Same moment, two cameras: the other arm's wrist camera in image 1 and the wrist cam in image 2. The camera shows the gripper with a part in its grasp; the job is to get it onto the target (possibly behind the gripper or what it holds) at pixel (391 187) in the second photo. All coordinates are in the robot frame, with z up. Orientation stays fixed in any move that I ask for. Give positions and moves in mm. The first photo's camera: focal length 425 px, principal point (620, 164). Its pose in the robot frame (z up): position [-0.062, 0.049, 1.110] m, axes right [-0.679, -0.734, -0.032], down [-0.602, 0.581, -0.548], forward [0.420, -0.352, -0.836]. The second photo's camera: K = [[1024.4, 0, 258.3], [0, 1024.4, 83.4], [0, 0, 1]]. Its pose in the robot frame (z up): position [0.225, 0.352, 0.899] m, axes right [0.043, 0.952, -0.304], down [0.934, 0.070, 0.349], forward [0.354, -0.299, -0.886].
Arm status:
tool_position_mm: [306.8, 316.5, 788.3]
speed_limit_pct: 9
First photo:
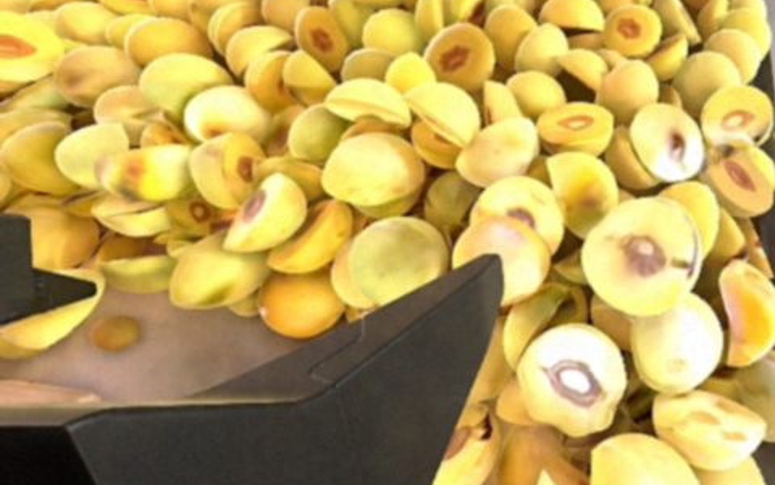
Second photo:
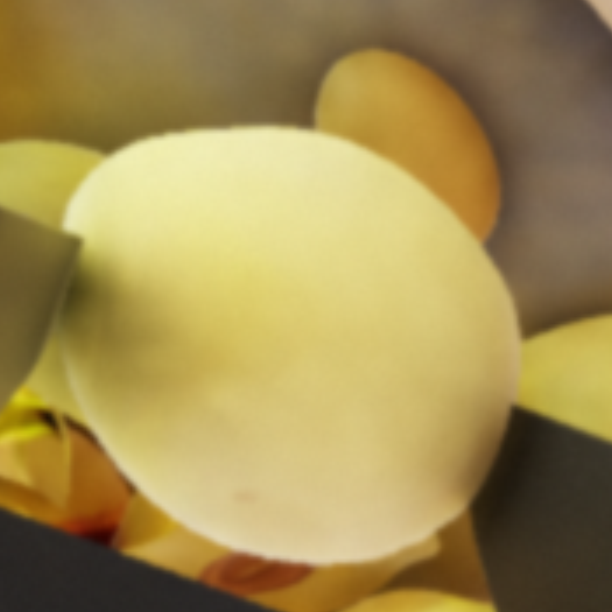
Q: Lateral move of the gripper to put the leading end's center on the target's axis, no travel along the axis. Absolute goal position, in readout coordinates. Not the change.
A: [302.3, 324.3, 788.3]
